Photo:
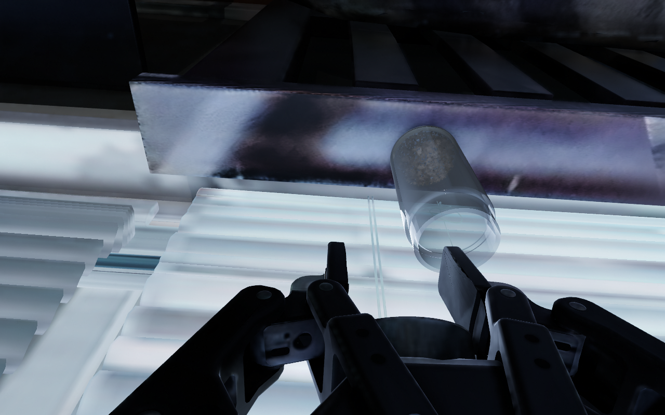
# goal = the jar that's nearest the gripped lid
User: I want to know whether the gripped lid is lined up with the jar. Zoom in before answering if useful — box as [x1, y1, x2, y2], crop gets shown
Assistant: [270, 85, 600, 415]
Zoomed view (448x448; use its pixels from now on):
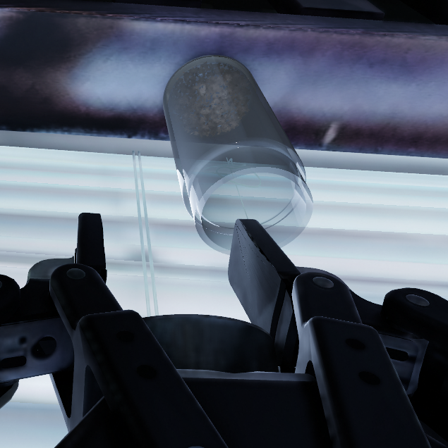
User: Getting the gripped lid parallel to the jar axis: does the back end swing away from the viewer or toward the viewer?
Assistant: Toward
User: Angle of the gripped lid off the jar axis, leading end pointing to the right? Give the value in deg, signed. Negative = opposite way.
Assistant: 7
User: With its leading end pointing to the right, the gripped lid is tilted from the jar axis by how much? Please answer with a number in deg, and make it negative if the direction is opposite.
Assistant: 7
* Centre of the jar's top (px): [253, 214]
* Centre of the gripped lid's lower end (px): [181, 344]
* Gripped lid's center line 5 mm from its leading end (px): [183, 365]
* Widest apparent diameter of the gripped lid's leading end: 178 px
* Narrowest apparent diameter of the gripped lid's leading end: 56 px
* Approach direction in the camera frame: [0.02, -0.56, 0.83]
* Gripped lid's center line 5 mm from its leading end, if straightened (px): [184, 361]
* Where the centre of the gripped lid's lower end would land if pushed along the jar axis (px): [162, 218]
